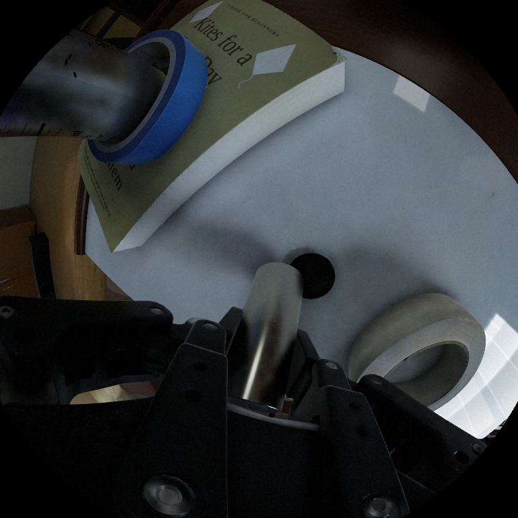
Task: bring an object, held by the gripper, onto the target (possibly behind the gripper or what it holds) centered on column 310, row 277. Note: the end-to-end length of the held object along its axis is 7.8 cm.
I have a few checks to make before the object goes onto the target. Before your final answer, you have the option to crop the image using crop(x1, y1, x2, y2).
crop(120, 200, 400, 480)
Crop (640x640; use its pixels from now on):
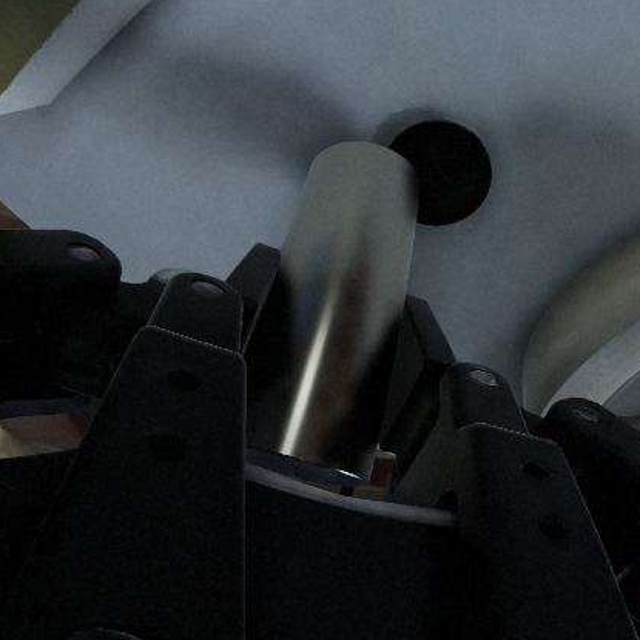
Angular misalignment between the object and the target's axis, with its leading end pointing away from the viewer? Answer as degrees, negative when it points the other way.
-24
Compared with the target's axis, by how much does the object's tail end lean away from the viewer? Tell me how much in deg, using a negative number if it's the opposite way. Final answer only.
24
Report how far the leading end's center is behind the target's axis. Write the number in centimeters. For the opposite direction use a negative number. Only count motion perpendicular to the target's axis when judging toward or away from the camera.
0.52
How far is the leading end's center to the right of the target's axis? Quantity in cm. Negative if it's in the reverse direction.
-1.90
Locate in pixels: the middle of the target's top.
[436, 175]
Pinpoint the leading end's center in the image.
[364, 184]
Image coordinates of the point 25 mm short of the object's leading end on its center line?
[346, 256]
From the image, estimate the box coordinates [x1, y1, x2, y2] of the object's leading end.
[310, 141, 420, 219]
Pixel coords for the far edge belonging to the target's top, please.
[419, 223]
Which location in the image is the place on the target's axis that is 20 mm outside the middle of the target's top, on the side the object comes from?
[432, 203]
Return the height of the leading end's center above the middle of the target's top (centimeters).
0.88
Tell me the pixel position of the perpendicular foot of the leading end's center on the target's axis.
[434, 187]
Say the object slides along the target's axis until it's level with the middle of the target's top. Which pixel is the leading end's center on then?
[369, 173]
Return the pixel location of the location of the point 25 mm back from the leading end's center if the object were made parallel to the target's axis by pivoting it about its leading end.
[344, 223]
